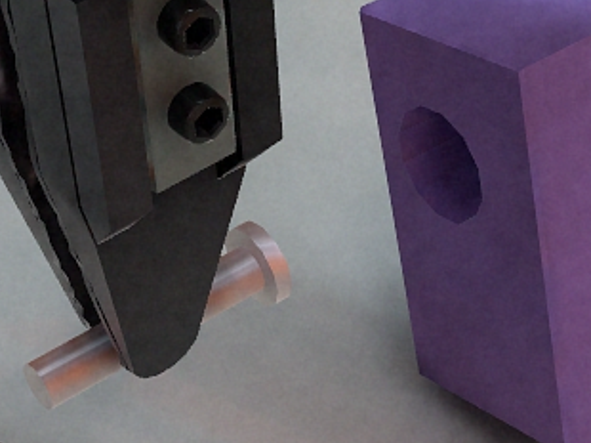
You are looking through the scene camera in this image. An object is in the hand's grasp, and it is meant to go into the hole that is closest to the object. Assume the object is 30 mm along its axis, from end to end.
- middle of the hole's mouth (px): (439, 165)
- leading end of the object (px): (265, 259)
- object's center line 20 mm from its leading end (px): (117, 342)
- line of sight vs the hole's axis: 59 deg
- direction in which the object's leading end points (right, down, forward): [0.75, -0.45, 0.49]
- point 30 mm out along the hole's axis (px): (243, 266)
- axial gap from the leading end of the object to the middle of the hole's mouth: 30.3 mm
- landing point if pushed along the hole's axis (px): (466, 156)
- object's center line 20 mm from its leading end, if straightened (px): (116, 336)

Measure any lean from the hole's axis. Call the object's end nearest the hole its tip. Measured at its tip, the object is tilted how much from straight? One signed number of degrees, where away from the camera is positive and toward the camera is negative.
-2°

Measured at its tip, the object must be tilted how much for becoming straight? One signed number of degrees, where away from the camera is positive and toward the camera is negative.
+2°

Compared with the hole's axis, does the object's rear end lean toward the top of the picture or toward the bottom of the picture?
down

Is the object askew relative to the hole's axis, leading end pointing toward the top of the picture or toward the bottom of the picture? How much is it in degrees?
2 deg up

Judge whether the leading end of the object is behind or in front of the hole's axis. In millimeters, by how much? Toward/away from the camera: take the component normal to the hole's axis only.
6.5 mm in front

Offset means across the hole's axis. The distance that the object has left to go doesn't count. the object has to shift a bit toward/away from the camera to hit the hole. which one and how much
away, 6.5 mm
